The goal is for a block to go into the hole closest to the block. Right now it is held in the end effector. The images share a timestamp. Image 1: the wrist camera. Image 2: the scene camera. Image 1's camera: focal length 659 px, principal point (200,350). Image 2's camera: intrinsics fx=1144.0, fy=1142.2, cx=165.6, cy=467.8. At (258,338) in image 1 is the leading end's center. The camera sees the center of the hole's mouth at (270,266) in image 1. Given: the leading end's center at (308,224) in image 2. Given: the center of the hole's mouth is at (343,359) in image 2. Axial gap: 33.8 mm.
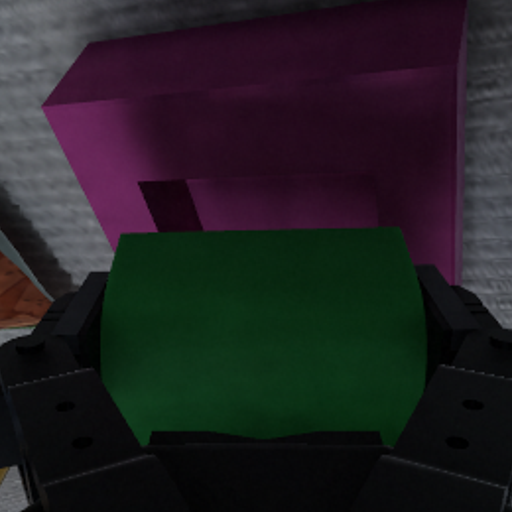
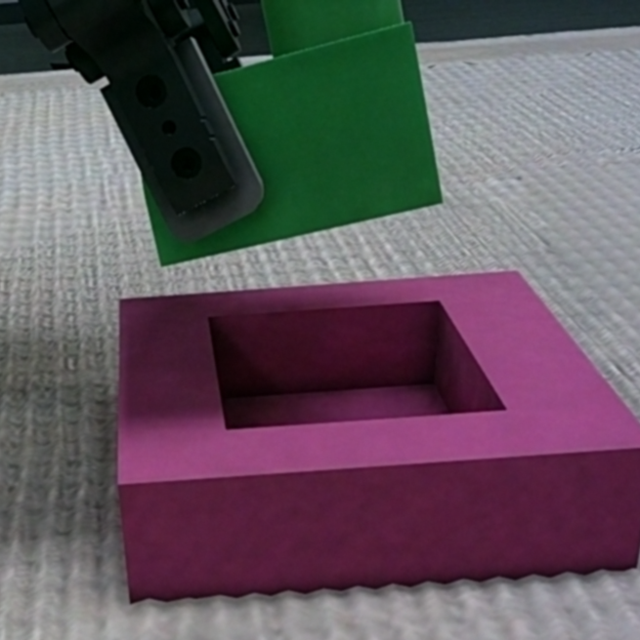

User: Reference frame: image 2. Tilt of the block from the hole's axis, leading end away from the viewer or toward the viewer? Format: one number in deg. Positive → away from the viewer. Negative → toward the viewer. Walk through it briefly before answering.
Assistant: If it were straight, the block would be seen about 71° from end-on
It's seen about 86° from end-on
Its back end leans 86 - 71 = 15° away from the viewer, so its leading end points toward the viewer
Answer: -15

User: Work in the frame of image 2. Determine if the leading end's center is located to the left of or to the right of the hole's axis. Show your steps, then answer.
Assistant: Leading end at (308,224), hole at (343,359)
Gap along the axis ≈ 33.8 mm
Pushed straight in, it lands at (308,350)
Its miss has a component of 34.7 px to the left
Scale that way ≈ 3.94 px/mm
Offset = 34.7 / 3.94 = 8.8 mm
Answer: Left

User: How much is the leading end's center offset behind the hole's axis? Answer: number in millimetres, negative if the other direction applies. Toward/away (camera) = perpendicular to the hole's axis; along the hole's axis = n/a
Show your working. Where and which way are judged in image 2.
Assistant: Image 2: leading end at (308,224), hole at (343,359)
Image 1: leading end at (258,338), hole at (270,266)
Let g be the gap along the axis, d the offset away from image 2's camera, and s the offset to the right in image 2
s ≈ -8.8 mm
In image 2 it looks 32.7 mm out along the axis: 0.9 g + 0.44 d + 0.01 s = 32.7
In image 1 it looks 2.8 mm across the axis (right is positive): 0.96 d + 0.27 s = 2.8
Solving: g = 33.8 mm, d = 5.4 mm
Answer: +5.4

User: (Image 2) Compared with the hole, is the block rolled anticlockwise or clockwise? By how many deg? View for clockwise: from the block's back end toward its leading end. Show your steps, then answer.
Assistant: Across its leading end, its midline runs from (185,252) to (439,194)
Matched to the hole, that would run from (183,254) to (436,193)
So it's rolled about 11° clockwise
Answer: Clockwise, 11 degrees

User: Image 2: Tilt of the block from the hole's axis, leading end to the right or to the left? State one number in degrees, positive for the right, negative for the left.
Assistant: +12
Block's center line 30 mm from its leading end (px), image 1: (259,424)
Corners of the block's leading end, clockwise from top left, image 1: (119,233), (400,226), (370,423), (149,423)
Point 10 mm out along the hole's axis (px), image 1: (262,290)
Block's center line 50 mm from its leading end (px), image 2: (265,12)
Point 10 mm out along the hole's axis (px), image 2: (343,323)
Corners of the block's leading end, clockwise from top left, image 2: (160,267), (205,240), (435,187), (443,203)
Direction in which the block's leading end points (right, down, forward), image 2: [0.23, 0.94, 0.24]
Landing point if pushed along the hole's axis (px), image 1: (287,246)

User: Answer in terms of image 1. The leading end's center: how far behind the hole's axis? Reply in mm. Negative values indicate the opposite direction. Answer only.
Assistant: -9.9

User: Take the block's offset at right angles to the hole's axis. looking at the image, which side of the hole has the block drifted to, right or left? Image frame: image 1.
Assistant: right

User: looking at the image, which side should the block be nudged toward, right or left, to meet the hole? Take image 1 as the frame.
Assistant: left
